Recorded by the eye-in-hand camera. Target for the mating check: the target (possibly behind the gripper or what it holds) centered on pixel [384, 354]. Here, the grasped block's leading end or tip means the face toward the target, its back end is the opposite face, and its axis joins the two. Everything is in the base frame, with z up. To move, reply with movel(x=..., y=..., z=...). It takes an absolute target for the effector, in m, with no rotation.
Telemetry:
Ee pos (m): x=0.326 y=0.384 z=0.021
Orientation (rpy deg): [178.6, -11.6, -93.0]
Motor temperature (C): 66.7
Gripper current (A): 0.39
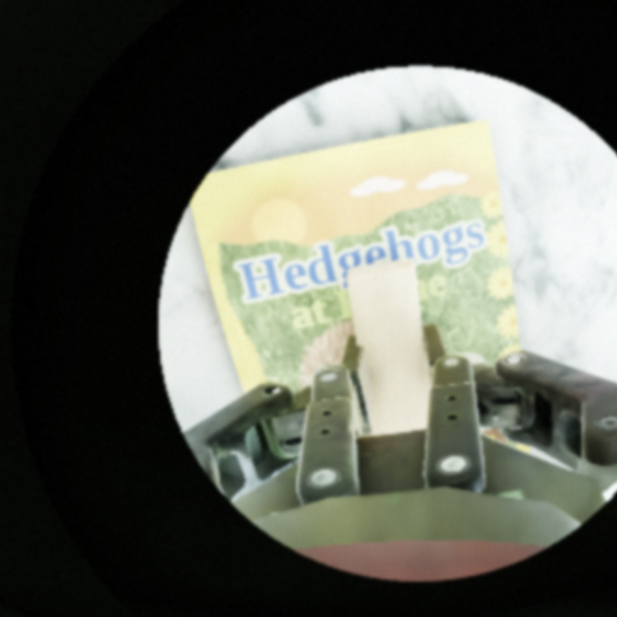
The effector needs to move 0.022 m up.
movel(x=0.326, y=0.384, z=0.043)
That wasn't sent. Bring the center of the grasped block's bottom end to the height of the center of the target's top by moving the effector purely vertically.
movel(x=0.326, y=0.384, z=0.006)
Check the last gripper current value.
0.39 A
